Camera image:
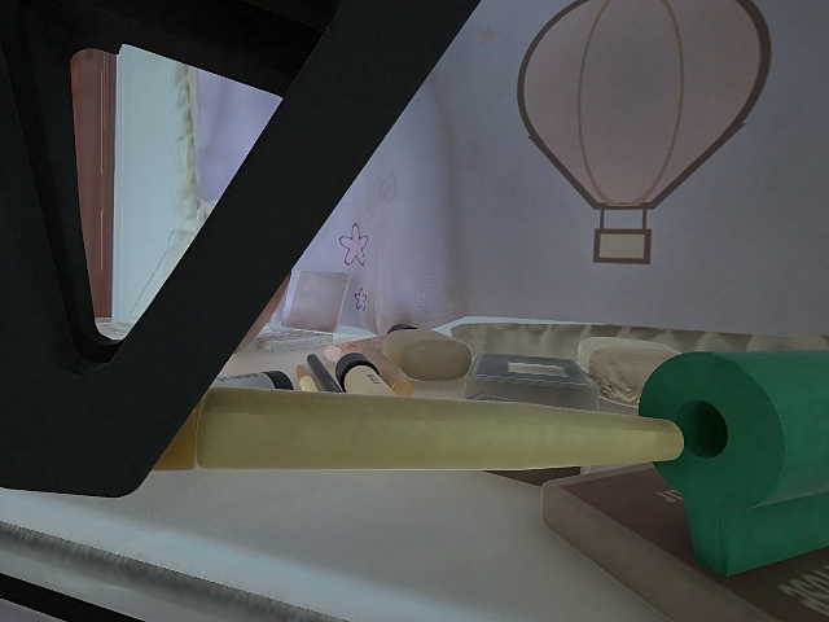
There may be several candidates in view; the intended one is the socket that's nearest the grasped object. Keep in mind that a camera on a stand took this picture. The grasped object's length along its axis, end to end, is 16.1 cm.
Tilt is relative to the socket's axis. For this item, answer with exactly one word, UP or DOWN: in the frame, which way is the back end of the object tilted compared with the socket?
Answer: UP
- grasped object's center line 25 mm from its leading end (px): (556, 437)
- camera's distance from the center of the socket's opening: 10.6 cm
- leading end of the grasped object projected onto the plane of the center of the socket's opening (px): (693, 437)
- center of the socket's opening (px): (700, 428)
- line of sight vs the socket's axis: 37 deg
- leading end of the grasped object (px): (671, 439)
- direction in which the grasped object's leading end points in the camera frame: [0.95, 0.10, 0.31]
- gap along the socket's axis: 6 mm

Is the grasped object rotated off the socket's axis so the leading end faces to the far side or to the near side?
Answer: near side

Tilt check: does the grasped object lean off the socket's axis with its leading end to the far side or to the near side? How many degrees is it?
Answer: near side, 3 deg

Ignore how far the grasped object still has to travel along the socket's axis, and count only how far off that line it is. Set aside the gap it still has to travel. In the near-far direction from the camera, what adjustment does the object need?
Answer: Move it nearer the camera.

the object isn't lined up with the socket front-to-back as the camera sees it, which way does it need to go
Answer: forward, toward the camera
